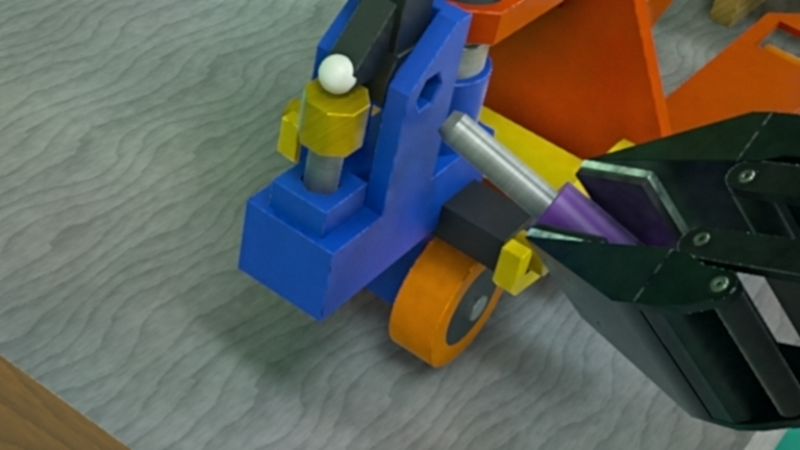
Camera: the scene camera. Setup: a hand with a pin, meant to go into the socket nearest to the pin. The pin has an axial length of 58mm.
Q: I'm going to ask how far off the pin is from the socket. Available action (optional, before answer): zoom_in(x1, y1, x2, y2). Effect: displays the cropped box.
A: zoom_in(330, 10, 540, 220)
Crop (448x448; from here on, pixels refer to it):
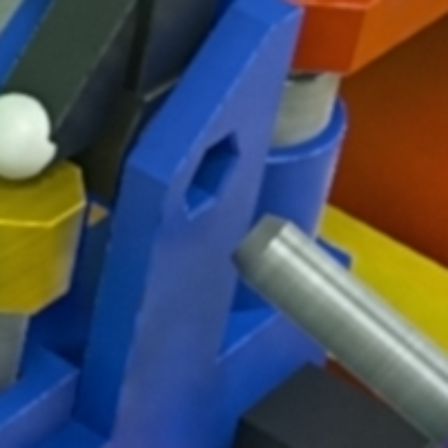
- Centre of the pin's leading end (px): [247, 235]
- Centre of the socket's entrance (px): [211, 174]
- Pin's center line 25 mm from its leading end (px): [426, 386]
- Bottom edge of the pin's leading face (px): [225, 261]
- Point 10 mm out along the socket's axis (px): [288, 219]
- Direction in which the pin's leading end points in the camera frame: [-0.76, -0.65, -0.01]
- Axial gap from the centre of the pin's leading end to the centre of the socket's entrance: 4.5 mm
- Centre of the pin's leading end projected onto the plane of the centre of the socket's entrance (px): [213, 215]
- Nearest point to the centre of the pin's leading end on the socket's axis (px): [246, 194]
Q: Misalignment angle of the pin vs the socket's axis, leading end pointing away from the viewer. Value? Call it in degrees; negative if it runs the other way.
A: -20
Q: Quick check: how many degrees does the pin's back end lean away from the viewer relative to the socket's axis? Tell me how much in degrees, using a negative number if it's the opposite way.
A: +20
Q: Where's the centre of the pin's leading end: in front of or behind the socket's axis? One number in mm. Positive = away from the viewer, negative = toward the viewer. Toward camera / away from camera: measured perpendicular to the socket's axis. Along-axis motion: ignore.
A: +6.3
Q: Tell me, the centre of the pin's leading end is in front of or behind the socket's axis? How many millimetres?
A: Behind, 6.3 mm
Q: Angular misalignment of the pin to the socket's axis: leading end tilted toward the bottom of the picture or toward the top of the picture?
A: Up
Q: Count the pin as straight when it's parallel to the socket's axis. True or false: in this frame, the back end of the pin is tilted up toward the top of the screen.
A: False
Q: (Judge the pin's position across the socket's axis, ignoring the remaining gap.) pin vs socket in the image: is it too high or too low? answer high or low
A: low
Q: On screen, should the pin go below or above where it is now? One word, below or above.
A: above
